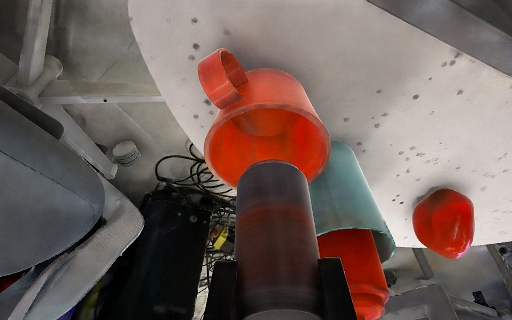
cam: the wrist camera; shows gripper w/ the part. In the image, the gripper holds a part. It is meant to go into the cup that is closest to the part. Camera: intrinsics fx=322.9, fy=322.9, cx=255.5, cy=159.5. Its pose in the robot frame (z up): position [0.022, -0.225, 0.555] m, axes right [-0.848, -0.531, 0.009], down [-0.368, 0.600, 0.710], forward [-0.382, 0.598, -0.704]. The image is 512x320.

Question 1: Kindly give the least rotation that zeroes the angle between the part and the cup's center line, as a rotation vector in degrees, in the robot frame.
[0, 0, 0]

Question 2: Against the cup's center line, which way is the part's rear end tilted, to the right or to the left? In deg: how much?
0 degrees

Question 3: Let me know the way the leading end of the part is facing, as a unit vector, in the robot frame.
[0.00, 0.01, -1.00]

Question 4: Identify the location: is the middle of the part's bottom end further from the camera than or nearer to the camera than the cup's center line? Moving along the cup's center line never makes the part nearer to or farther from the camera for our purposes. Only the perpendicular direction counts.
Nearer

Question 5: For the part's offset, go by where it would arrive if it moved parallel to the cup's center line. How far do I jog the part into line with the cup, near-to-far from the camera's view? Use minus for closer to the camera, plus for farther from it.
+8 mm

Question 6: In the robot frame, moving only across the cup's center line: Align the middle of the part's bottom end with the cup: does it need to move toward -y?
No
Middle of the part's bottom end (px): (271, 180)
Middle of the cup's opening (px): (267, 156)
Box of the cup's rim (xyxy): [208, 109, 326, 192]
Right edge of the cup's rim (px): (326, 153)
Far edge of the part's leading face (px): (272, 199)
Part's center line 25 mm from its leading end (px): (275, 235)
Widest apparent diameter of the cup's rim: 117 px
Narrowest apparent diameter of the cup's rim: 84 px
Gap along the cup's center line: 22 mm
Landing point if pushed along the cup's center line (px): (269, 143)
